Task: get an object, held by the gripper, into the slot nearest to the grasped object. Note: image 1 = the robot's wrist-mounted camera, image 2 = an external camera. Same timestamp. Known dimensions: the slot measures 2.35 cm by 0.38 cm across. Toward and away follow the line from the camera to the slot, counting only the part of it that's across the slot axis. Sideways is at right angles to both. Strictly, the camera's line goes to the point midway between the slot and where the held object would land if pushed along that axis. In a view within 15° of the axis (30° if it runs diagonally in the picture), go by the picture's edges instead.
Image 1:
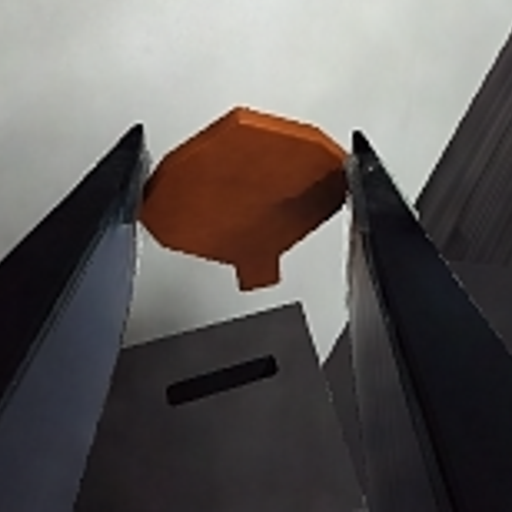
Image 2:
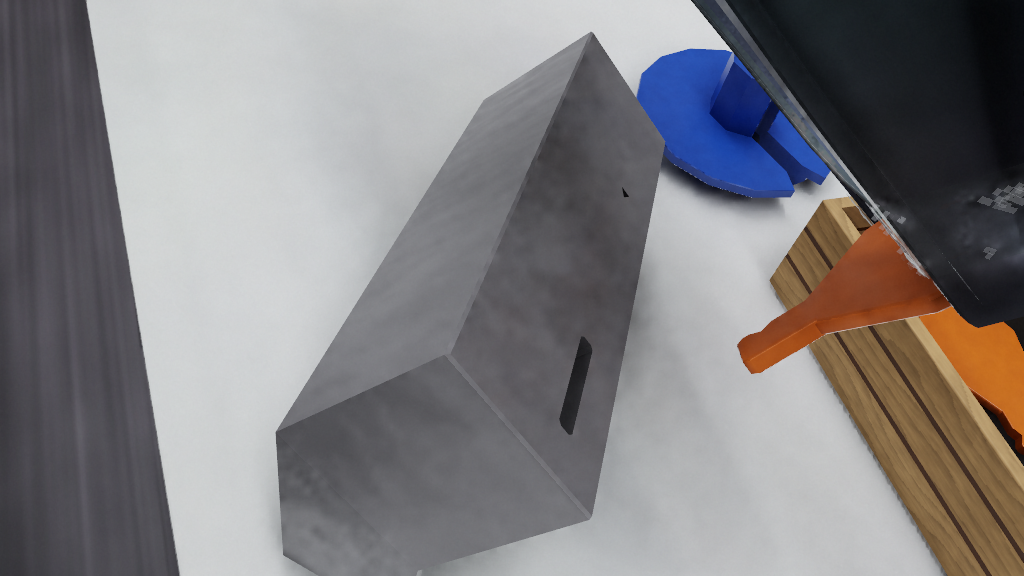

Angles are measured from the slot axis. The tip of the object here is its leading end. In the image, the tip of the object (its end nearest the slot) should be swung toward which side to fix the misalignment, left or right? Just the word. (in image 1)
left
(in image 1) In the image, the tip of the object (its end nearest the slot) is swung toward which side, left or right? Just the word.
right
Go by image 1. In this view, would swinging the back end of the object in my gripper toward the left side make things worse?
Yes
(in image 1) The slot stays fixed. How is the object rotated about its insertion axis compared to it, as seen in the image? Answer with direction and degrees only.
clockwise 7 degrees
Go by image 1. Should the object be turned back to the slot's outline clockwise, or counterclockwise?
counterclockwise
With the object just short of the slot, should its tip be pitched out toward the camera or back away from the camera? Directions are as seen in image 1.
Out toward the camera
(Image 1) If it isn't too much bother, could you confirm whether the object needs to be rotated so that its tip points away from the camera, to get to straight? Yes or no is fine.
No
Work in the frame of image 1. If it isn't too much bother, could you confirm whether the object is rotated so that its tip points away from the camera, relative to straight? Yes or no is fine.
Yes
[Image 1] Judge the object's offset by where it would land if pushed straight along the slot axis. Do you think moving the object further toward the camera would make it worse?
No
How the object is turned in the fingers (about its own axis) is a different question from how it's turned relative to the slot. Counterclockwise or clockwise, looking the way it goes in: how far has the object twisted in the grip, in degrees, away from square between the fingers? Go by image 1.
counterclockwise, 12 degrees
